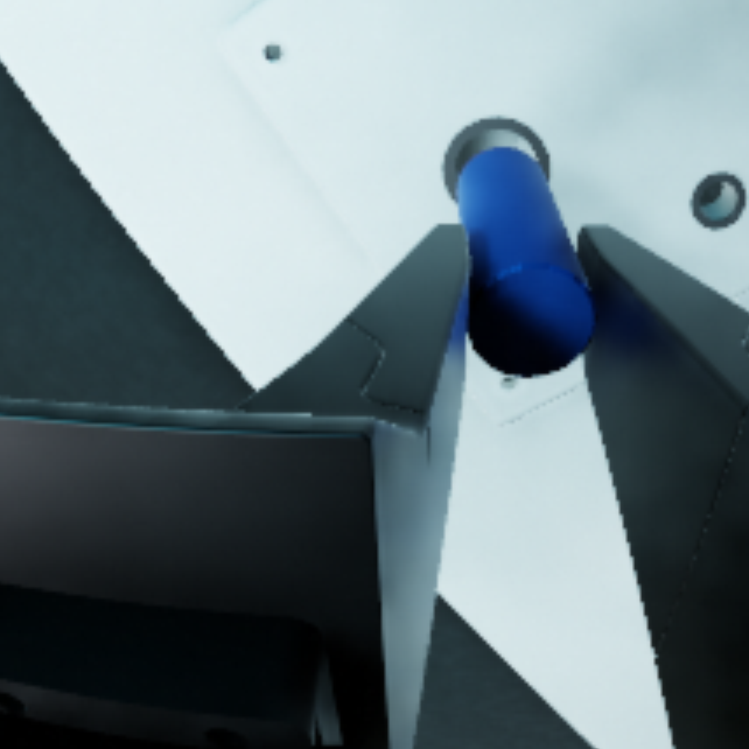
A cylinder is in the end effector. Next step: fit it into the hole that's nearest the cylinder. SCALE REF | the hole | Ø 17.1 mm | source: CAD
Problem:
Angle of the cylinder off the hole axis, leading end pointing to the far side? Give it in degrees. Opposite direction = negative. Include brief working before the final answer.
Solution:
If it were straight, the cylinder would be seen about 18° from end-on
It's seen about 20° from end-on
Its tail end leans 20 - 18 = 2° to the far side, so its leading end points to the near side
Answer: -2
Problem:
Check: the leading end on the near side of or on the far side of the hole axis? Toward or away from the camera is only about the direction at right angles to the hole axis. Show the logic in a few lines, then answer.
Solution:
Leading end at (502, 189), hole at (496, 170)
Gap along the axis ≈ 21.0 mm
Pushed straight in, it lands at (494, 157)
Its miss has a component of 12.5 px to the near side
Scale that way ≈ 4.69 px/mm
Offset = 12.5 / 4.69 = 2.7 mm
Answer: Near side
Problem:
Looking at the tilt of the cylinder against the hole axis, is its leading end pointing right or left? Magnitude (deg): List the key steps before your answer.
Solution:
Leading end at (502, 189)
30 mm back along its center line: (518, 259)
If it were straight, that would be at (516, 253)
The difference has a component of 0.8 px right
At about 6.96 px/mm, that's 0.8 / 6.96 = 0.1 mm
Its tail end leans asin(0.1 / 30) = 0° that way
Answer: 0 degrees
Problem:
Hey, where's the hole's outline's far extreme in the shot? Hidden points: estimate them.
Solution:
(505, 208)
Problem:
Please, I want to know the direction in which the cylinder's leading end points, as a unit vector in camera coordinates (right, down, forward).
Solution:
[0.04, -0.41, 0.91]
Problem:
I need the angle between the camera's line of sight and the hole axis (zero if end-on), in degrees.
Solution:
17
